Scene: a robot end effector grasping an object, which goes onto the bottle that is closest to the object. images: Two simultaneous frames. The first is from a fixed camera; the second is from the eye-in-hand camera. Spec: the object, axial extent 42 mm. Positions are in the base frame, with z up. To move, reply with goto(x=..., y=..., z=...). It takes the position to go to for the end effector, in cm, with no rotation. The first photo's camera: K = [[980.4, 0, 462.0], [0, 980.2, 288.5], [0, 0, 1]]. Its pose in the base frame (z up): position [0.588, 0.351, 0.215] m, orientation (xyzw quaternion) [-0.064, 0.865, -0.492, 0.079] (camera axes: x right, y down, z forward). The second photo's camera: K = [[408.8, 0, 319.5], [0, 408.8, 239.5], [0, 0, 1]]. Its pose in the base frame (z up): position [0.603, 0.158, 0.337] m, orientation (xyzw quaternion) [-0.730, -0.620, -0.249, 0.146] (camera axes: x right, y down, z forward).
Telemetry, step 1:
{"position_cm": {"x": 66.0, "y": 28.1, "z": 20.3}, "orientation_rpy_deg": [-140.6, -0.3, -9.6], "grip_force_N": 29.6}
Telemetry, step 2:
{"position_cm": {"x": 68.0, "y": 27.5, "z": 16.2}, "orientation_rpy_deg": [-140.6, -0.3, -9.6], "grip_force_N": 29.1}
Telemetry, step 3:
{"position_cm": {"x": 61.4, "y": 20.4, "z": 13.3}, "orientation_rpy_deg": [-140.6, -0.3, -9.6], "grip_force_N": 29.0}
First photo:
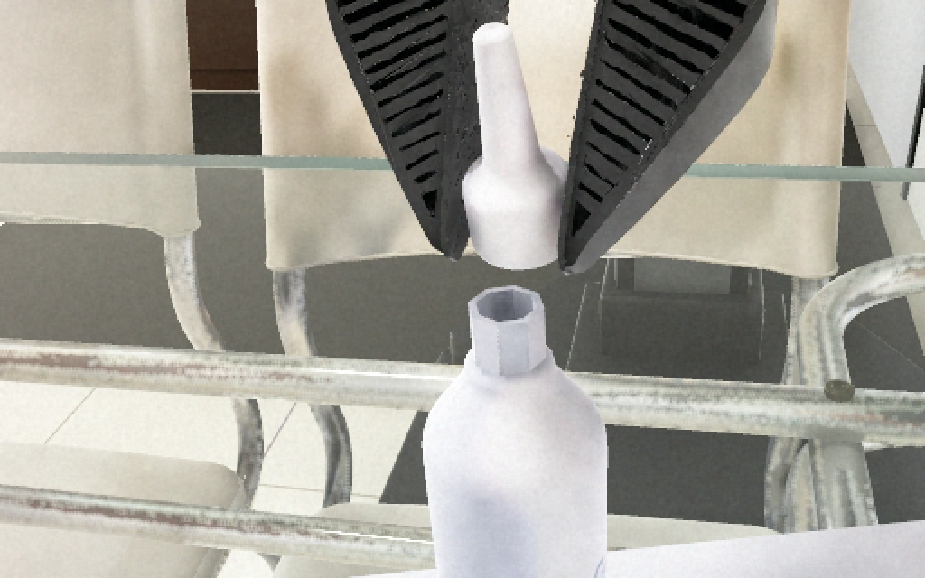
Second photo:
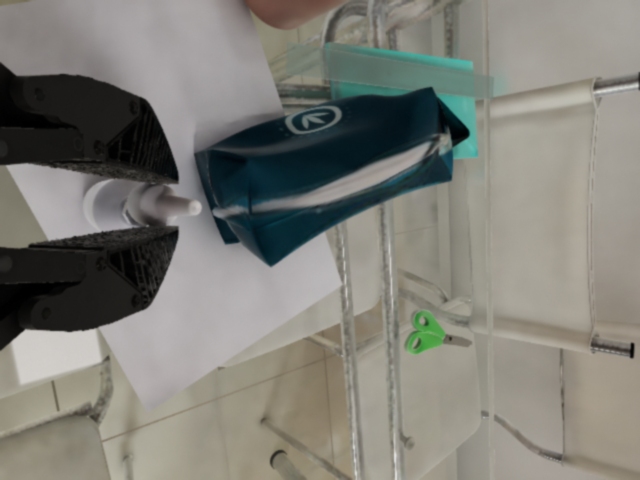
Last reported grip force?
29.0 N
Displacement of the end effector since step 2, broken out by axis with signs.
{"x": -6.6, "y": -7.1, "z": -2.9}
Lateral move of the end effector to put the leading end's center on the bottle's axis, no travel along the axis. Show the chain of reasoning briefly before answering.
Now at {"x": 61.4, "y": 20.4, "z": 13.3}
Move by {"x": 0.4, "y": -0.1, "z": 0.0}
x: 61.4 + 0.4 = 61.8
y: 20.4 - 0.1 = 20.3
z: 13.3 + 0.0 = 13.3
Final answer: goto(x=61.8, y=20.3, z=13.3)
